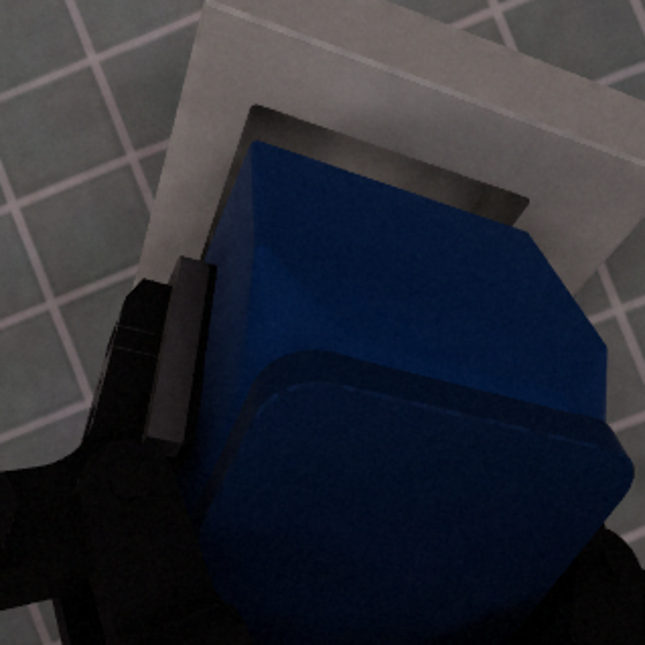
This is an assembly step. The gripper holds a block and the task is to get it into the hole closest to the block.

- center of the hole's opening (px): (346, 250)
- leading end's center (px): (340, 310)
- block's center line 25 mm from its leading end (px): (356, 390)
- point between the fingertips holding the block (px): (352, 339)
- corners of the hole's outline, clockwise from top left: (251, 102), (532, 199), (414, 358), (188, 294)
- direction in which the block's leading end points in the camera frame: [-0.15, -0.48, 0.86]
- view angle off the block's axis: 37.1 degrees
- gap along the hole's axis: 22.5 mm
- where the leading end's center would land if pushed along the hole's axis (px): (347, 237)

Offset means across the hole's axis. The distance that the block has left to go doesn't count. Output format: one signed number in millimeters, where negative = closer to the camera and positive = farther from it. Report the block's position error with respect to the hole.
-4.6

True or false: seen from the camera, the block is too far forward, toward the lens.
True

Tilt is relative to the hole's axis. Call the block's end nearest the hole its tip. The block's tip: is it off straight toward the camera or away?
Away, by 14.3°.

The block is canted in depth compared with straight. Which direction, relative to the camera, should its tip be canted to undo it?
Toward the camera

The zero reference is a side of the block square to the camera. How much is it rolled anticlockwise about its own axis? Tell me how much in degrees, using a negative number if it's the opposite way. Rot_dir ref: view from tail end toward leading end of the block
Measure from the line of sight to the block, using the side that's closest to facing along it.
-32.6

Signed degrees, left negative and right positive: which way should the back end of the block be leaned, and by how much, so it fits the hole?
-10.6°

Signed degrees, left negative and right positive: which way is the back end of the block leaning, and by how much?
+10.6°

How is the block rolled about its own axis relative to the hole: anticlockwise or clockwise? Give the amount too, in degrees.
clockwise, 3.7 degrees

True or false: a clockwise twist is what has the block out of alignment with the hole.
True
